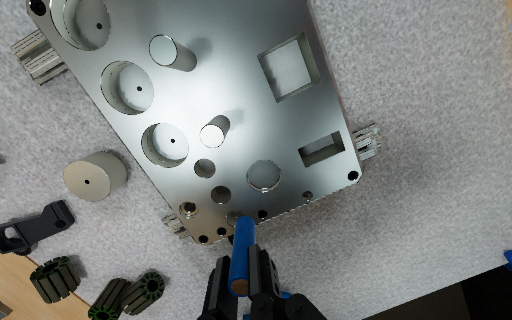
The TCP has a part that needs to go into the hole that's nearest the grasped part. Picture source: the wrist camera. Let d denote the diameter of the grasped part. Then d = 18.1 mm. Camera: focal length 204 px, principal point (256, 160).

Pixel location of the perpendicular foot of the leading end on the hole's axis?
(234, 226)

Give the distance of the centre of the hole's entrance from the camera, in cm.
20.9 cm

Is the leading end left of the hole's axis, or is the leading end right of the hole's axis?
right

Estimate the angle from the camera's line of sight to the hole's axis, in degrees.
36

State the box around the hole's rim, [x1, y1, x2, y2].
[226, 210, 245, 226]

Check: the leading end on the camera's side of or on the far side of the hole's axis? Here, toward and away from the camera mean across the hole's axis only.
camera's side

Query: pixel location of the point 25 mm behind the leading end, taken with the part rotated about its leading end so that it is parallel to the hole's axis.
(244, 243)

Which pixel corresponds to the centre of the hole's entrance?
(235, 218)

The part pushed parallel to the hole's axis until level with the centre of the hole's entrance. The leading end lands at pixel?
(245, 216)

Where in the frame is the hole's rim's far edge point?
(235, 226)

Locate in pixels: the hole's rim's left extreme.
(226, 218)

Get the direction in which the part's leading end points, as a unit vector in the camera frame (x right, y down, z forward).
[-0.01, -0.34, 0.94]

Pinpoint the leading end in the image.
(245, 223)

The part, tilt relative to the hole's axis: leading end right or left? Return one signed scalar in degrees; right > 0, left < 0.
1

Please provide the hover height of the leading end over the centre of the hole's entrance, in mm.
12

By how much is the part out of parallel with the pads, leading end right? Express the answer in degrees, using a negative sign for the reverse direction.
0

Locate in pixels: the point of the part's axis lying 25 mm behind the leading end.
(244, 243)

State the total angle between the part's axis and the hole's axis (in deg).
1
